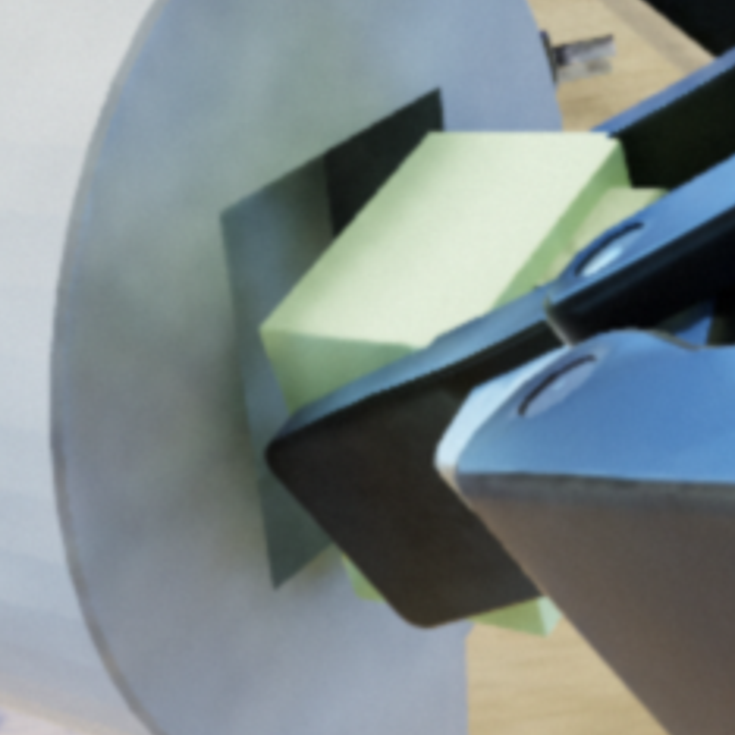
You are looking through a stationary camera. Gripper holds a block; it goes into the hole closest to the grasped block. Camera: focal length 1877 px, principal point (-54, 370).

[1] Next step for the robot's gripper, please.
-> Roll the block 14° clockwise, as seen from its tail end. Move the block 3 mm toward the top of the picture. Then push it straight in.
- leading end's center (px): (393, 363)
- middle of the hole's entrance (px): (359, 331)
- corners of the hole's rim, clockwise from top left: (218, 212), (440, 85), (473, 428), (272, 592)
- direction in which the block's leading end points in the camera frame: [-0.71, -0.09, 0.70]
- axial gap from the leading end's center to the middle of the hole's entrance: 3 mm
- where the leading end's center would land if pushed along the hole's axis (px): (365, 359)
